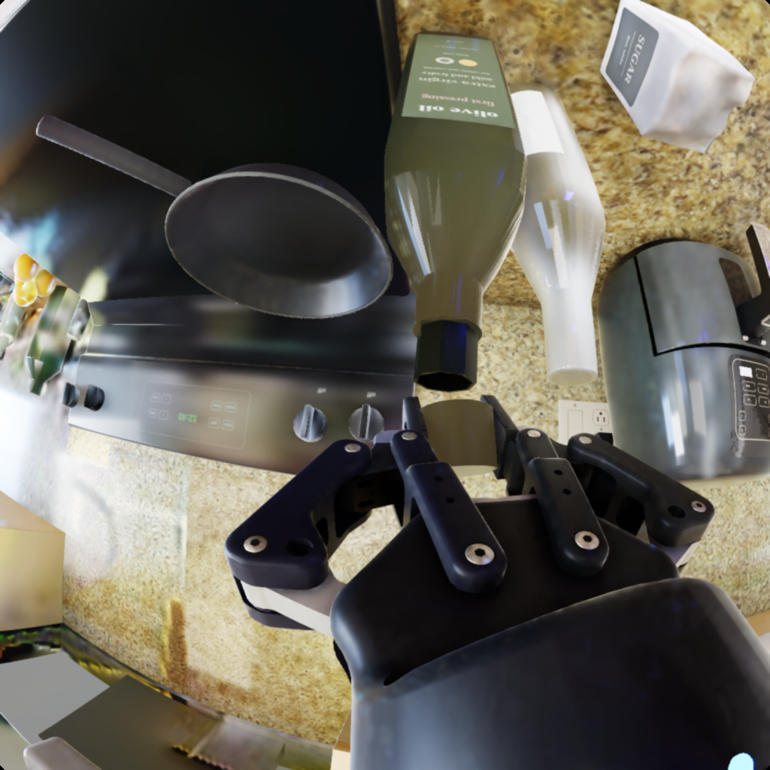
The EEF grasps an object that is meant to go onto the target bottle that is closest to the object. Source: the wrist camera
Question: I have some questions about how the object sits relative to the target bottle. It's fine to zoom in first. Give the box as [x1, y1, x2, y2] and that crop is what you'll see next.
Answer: [380, 330, 530, 480]
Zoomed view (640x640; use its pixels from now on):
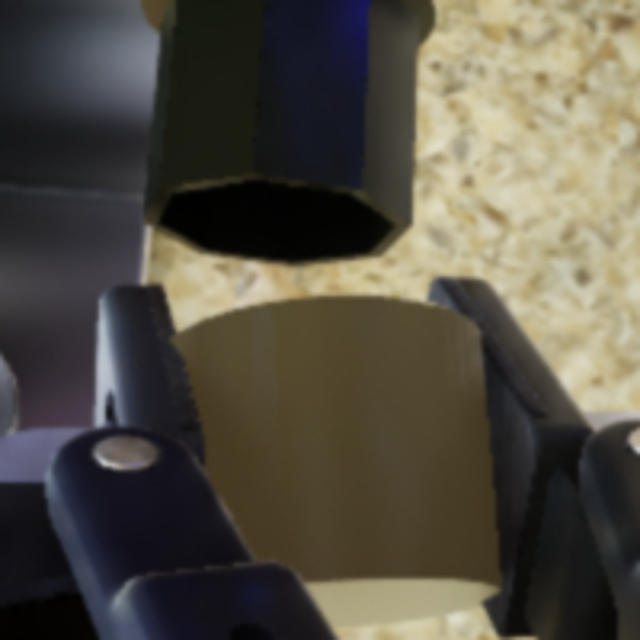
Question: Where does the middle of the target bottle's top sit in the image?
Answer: (274, 224)
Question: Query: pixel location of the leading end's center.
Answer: (318, 347)
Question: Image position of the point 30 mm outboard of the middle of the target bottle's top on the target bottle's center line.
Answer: (250, 532)
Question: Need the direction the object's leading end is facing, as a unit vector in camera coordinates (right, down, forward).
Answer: [-0.01, -0.93, 0.37]
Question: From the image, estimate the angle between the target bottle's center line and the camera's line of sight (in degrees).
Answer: 71°
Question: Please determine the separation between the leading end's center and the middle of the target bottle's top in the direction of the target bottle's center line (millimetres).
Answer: 10.7 mm
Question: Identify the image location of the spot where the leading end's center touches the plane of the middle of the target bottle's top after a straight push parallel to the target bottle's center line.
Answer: (325, 243)
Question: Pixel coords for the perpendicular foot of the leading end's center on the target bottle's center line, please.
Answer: (267, 330)
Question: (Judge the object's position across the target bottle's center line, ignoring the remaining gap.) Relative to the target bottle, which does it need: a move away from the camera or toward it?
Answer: toward
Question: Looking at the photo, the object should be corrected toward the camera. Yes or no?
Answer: Yes
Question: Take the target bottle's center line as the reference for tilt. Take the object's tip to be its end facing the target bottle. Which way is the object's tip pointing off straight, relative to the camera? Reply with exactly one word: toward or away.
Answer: away
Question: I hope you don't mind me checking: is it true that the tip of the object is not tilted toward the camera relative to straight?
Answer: Yes
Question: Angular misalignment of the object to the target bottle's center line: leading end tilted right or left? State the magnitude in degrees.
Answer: left, 8°
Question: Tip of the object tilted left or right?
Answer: Left
